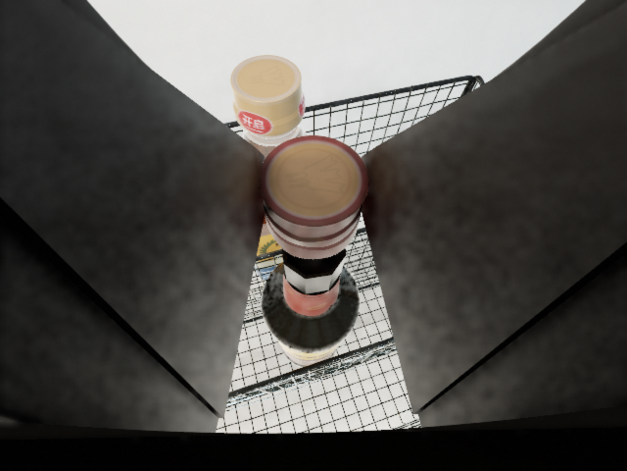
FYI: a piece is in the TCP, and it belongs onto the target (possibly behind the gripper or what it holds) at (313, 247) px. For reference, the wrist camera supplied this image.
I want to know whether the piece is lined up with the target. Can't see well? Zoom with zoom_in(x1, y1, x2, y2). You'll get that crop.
zoom_in(210, 150, 400, 340)
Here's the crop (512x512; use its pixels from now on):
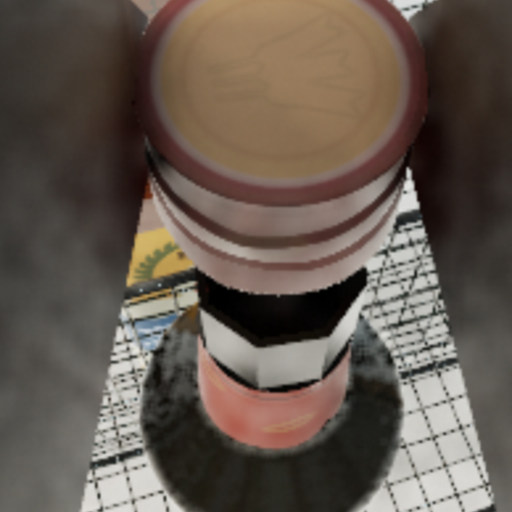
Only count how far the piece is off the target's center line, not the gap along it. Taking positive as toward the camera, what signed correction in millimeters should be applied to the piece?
+2.5 mm
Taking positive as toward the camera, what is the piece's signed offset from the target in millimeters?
-2.5 mm
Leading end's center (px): (277, 186)
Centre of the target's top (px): (279, 262)
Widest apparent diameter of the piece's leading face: 240 px
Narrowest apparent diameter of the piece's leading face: 211 px
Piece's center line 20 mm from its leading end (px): (279, 96)
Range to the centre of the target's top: 12.4 cm
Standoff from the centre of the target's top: 18.3 mm
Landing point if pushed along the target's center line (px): (276, 247)
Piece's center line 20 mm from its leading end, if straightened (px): (280, 95)
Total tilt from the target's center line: 1°
